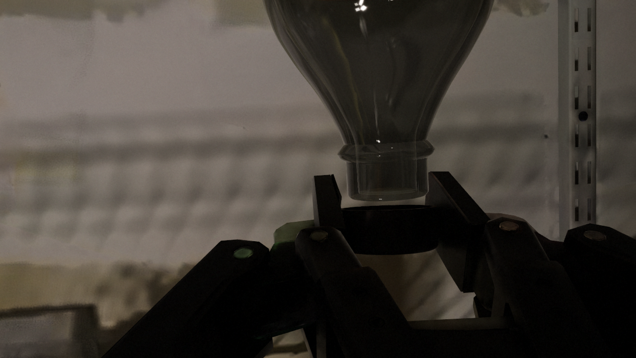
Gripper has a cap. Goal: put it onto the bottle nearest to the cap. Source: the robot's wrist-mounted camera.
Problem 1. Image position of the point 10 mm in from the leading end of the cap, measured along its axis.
[388, 239]
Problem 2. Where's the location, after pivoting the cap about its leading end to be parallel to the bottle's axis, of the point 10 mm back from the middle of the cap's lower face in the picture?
[388, 239]
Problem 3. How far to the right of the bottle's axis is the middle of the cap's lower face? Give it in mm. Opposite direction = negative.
0
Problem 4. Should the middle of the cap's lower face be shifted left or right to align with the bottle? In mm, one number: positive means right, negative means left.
0
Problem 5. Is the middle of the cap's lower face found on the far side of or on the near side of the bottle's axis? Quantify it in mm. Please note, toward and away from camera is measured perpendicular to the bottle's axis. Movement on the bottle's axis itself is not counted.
Can't tell exactly from this view: probably between 4 mm to the near side and 6 mm to the far side. I'd look again from closer, or from another side.
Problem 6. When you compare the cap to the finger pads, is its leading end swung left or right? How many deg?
0 degrees
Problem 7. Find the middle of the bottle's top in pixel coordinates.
[387, 196]
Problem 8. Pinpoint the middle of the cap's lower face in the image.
[387, 207]
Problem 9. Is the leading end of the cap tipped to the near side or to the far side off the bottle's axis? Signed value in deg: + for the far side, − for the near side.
6
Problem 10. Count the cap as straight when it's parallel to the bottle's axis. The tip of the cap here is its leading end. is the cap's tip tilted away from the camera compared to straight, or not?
yes
